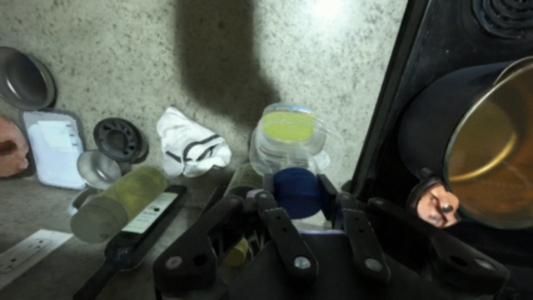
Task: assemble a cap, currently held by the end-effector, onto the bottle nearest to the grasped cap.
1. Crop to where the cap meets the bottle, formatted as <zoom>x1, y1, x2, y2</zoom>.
<zoom>260, 130, 370, 240</zoom>
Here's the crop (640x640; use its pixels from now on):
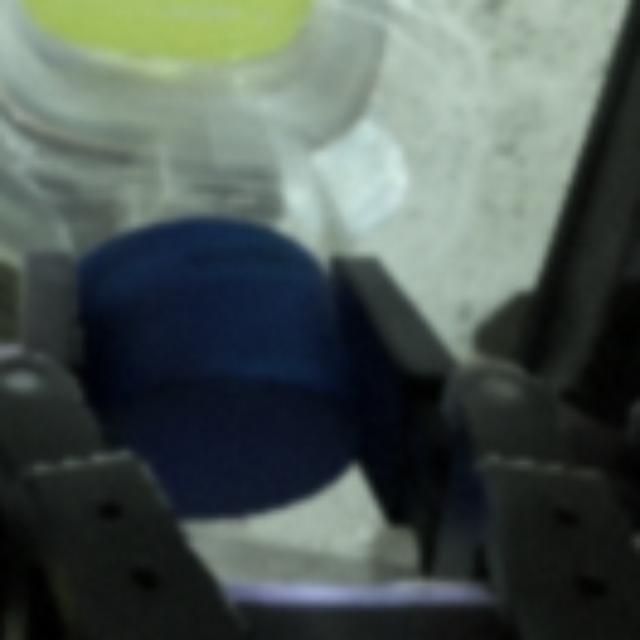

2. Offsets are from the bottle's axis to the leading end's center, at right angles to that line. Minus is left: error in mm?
-8.7 mm

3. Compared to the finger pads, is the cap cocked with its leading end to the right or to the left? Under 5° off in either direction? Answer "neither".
neither

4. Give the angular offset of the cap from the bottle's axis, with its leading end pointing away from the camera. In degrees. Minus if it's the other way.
-26

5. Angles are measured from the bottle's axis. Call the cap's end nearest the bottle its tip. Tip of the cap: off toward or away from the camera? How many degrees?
Toward, 26°
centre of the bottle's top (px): (240, 266)
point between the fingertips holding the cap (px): (191, 313)
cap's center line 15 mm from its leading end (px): (200, 386)
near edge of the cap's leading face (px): (170, 215)
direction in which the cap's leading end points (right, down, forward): [-0.01, -0.71, 0.70]
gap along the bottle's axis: 10.3 mm
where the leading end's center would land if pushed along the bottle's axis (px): (186, 269)
